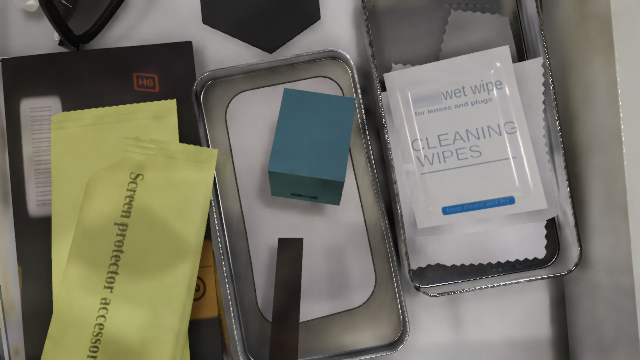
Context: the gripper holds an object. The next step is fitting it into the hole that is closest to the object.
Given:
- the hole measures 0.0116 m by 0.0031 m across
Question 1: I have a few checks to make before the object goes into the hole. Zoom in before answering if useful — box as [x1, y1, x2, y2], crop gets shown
[180, 170, 350, 340]
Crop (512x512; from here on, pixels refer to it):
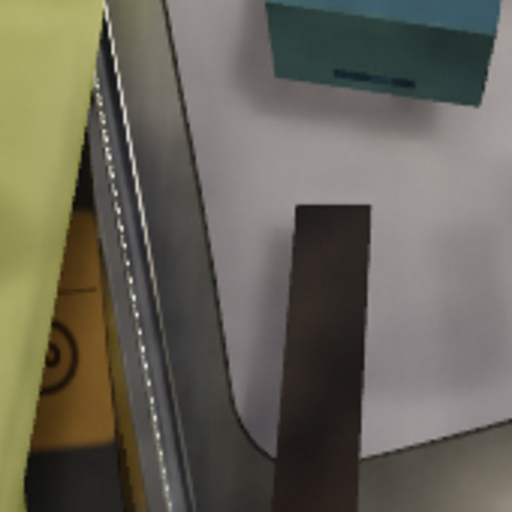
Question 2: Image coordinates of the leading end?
[333, 204]
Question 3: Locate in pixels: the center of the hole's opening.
[375, 79]
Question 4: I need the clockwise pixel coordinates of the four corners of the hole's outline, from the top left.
[333, 68], [416, 81], [415, 89], [333, 77]
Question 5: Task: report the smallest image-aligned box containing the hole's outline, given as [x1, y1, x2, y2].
[333, 68, 416, 89]
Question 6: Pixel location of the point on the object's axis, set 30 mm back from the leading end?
[321, 427]
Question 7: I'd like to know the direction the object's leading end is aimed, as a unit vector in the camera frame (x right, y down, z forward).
[0.03, -0.91, 0.40]
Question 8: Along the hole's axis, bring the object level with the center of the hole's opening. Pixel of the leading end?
[353, 90]
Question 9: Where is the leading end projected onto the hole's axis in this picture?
[355, 195]
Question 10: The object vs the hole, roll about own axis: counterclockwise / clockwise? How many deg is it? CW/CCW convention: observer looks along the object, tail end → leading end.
Clockwise, 3°
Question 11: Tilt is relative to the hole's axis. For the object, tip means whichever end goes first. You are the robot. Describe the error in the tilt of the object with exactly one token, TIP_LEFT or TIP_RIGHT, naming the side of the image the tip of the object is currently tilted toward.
TIP_LEFT
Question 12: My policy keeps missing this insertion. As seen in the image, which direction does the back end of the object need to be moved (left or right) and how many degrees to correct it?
Left, 6 degrees
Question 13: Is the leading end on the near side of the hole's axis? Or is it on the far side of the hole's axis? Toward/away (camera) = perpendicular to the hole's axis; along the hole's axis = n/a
Far side
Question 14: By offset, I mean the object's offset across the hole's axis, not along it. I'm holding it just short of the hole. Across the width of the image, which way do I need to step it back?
To the right.
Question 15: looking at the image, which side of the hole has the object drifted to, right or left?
left
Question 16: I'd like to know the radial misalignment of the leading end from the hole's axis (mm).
6.5 mm
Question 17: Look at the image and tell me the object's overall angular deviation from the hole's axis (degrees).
6°
